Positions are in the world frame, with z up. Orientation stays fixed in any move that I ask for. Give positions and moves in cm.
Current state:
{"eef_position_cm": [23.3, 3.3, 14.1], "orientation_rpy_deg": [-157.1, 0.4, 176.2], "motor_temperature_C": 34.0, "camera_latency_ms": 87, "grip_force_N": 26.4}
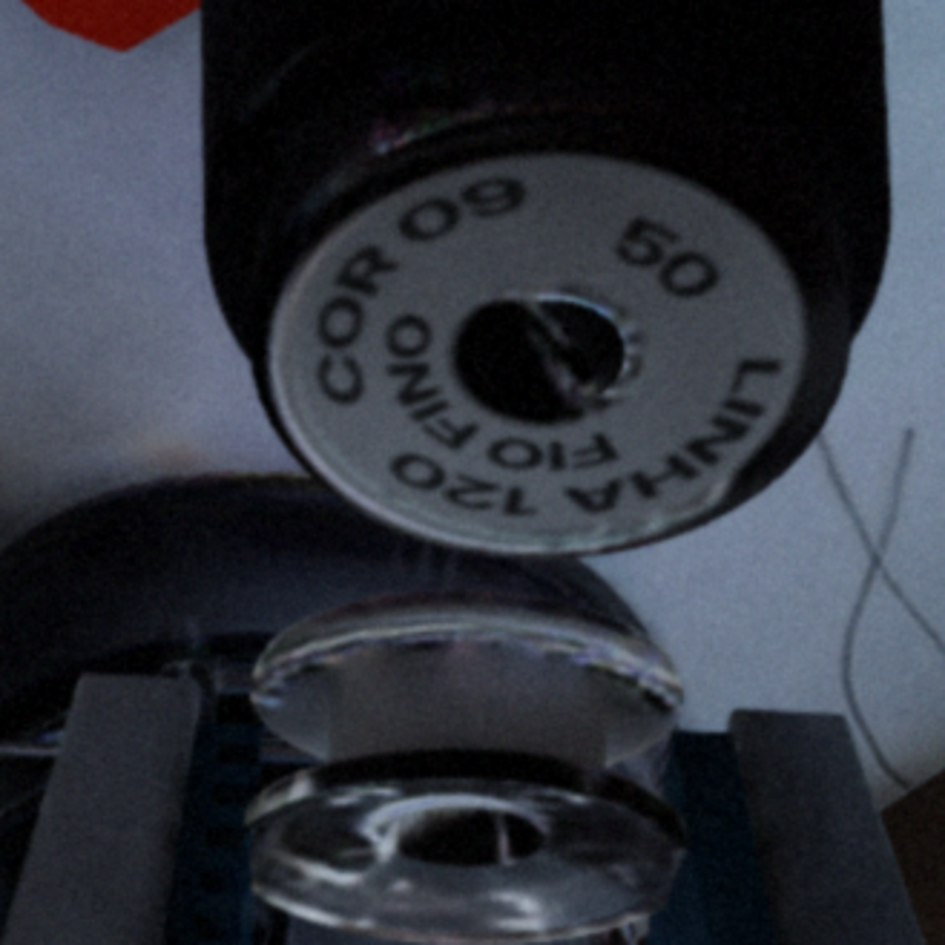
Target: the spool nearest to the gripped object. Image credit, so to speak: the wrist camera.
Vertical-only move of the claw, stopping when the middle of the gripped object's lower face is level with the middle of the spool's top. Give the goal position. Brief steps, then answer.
Now at [23.3, 3.3, 14.1]
Move by [0.0, 0.0, -2.1]
x: 23.3 + 0.0 = 23.3
y: 3.3 + 0.0 = 3.3
z: 14.1 - 2.1 = 12.0
So: [23.3, 3.3, 12.0]
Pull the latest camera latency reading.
87 ms
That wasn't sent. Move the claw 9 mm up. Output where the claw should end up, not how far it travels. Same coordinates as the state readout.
[23.3, 3.3, 15.0]
